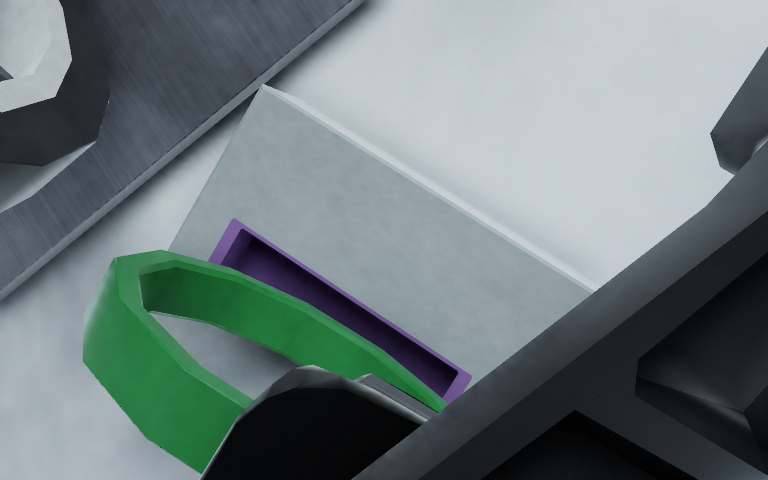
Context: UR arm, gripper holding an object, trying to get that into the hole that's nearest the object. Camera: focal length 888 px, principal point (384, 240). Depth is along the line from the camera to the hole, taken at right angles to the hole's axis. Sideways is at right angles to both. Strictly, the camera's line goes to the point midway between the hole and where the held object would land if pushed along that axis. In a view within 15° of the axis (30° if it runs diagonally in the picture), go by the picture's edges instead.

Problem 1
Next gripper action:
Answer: Tilt the object's back end 4° toward the top of the picture and 3° further from the camera, pivoting on its leading end. Shift the object 0.42 cm toward the top of the picture. Then push it straight in.
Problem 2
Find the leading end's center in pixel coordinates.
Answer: (331, 348)
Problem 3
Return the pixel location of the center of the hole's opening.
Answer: (327, 329)
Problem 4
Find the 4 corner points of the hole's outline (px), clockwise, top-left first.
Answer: (241, 227), (459, 372), (417, 436), (205, 290)
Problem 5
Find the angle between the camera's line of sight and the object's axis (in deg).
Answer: 16°
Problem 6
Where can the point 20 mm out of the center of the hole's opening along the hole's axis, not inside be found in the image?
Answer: (299, 341)
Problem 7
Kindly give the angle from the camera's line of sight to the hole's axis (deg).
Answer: 18°
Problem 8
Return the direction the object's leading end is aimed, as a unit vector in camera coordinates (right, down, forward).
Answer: [0.15, -0.06, 0.99]
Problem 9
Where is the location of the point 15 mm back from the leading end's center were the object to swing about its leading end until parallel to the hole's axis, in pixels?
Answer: (310, 359)
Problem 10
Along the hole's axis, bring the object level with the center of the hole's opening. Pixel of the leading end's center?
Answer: (338, 345)
